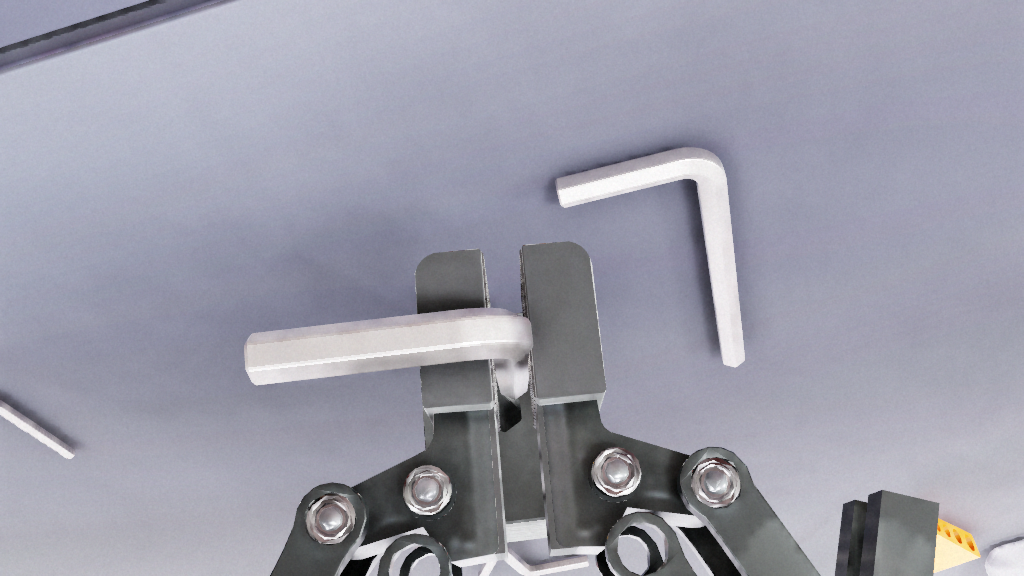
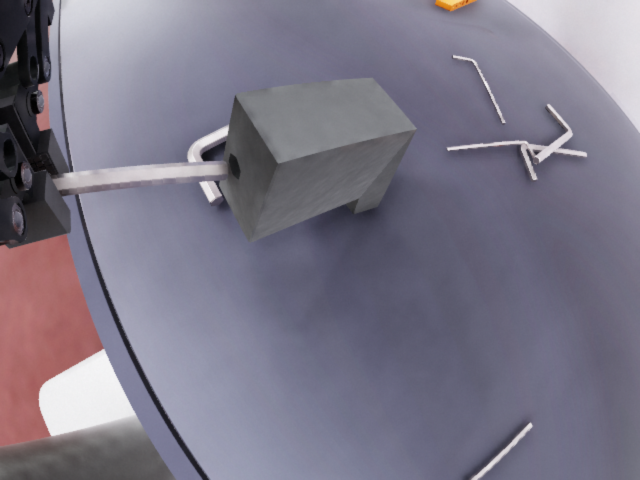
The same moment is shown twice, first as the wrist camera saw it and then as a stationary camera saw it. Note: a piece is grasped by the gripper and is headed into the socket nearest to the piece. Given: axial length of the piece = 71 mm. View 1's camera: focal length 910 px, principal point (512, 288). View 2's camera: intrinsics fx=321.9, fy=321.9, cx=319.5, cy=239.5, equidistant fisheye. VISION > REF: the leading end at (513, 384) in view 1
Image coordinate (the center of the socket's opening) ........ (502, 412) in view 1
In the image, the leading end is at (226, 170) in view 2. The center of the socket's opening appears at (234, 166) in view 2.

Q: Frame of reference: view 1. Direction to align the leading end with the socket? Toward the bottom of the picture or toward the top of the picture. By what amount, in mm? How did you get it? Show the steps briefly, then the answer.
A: Leading end at (513, 384), socket at (502, 412)
Gap along the axis ≈ 0.8 mm
Pushed straight in, it lands at (514, 385)
Its miss has a component of 26.2 px toward the top of the picture
Scale that way ≈ 5.57 px/mm
Offset = 26.2 / 5.57 = 4.7 mm
Answer: Down, 4.7 mm
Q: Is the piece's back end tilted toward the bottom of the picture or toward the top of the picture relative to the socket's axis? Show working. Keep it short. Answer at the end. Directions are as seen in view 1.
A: Leading end at (513, 384)
50 mm back along its center line: (511, 351)
If it were straight, that would be at (431, 302)
The difference has a component of 50.7 px toward the bottom of the picture
At about 7.73 px/mm, that's 50.7 / 7.73 = 6.6 mm
Its back end leans asin(6.6 / 50) = 8° that way, so its leading end points toward the top of the picture
Answer: Down
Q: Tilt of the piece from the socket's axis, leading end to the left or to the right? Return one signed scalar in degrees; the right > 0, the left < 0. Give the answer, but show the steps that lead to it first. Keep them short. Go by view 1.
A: Leading end at (513, 384)
50 mm back along its center line: (511, 351)
If it were straight, that would be at (431, 302)
The difference has a component of 77.3 px to the right
At about 7.8 px/mm, that's 77.3 / 7.8 = 9.9 mm
Its back end leans asin(9.9 / 50) = 11° that way, so its leading end points to the left
Answer: -11
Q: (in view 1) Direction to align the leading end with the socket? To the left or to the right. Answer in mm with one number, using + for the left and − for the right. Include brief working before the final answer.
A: Leading end at (513, 384), socket at (502, 412)
Gap along the axis ≈ 0.8 mm
Pushed straight in, it lands at (514, 385)
Its miss has a component of 11.2 px to the right
Scale that way ≈ 5.52 px/mm
Offset = 11.2 / 5.52 = 2.0 mm
Answer: +2.0
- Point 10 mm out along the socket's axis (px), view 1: (489, 401)
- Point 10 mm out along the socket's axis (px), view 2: (198, 177)
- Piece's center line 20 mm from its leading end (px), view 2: (152, 175)
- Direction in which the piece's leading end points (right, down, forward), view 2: [0.81, -0.13, 0.57]
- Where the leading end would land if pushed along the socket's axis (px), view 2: (228, 169)
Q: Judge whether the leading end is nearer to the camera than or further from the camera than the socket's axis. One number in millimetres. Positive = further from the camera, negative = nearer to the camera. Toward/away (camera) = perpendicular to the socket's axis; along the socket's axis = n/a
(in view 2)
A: +5.1
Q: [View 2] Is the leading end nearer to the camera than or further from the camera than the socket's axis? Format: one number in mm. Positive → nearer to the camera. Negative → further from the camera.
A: -5.1
